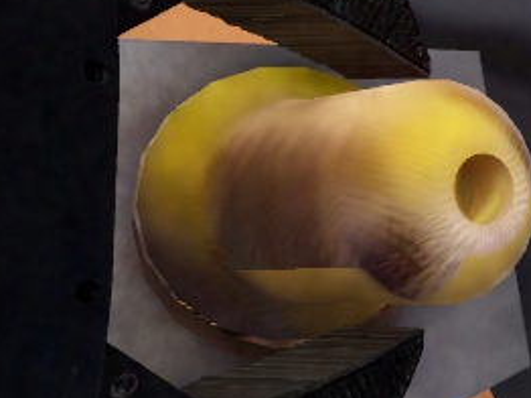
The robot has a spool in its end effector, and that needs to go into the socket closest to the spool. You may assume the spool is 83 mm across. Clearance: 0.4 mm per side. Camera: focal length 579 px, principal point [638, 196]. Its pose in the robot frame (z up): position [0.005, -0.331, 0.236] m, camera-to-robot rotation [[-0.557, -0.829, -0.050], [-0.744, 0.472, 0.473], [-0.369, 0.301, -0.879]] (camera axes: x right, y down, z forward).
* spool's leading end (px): [306, 203]
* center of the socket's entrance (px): [313, 218]
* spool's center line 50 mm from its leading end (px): [389, 195]
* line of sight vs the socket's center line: 24°
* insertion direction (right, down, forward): [-0.80, 0.04, 0.60]
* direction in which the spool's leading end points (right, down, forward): [-0.79, 0.04, 0.61]
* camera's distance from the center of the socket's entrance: 22.3 cm
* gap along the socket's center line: 0.0113 m
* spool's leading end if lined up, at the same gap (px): [329, 217]
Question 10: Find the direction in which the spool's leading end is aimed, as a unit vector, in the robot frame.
[0.37, 0.90, -0.24]
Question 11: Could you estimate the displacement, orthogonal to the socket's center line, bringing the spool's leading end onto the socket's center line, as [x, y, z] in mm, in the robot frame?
[-6.7, 1.6, -5.0]
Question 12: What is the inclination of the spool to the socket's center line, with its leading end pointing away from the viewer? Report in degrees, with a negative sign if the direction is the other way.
1
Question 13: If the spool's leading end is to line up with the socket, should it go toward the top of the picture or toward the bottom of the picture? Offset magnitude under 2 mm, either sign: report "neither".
down
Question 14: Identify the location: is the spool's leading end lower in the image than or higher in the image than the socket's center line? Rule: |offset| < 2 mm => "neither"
higher
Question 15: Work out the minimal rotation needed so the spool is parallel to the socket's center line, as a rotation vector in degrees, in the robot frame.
[1, 0, 0]
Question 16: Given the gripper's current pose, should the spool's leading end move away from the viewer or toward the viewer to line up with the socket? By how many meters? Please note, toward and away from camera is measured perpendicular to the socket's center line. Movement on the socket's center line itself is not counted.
away, 0.0068 m
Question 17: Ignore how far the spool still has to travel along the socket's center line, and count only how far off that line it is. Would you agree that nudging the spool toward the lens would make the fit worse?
Yes
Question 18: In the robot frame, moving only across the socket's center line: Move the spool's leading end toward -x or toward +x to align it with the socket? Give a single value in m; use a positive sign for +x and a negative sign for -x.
-0.0067
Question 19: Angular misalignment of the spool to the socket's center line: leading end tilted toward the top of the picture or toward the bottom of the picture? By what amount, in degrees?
0°
